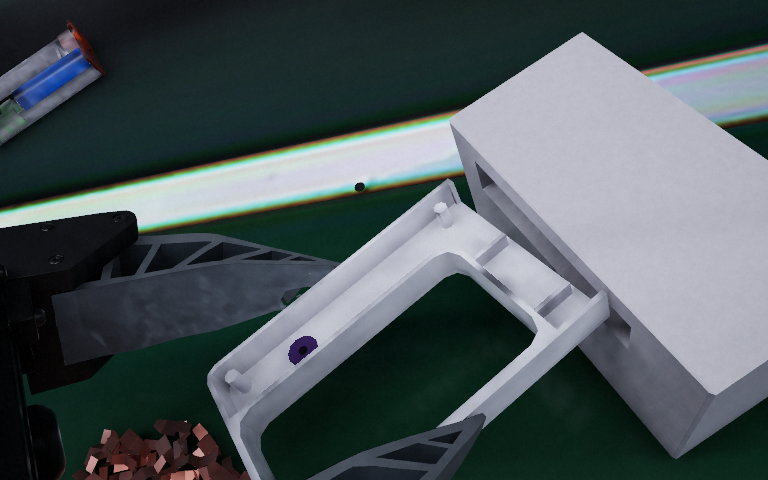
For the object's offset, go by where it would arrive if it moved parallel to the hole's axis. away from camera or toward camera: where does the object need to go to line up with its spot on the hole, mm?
away from camera, 2 mm
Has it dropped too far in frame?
No
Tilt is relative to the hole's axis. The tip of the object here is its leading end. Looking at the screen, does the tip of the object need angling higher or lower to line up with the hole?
Lower
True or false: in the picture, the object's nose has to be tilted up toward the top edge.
False
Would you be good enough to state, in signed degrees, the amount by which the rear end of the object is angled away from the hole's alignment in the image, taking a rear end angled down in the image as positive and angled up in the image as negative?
+6°
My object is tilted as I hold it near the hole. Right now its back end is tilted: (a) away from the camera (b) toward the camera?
b
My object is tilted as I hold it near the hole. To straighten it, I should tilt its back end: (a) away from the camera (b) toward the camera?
a
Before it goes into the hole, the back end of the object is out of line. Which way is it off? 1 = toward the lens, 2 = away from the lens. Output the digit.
1
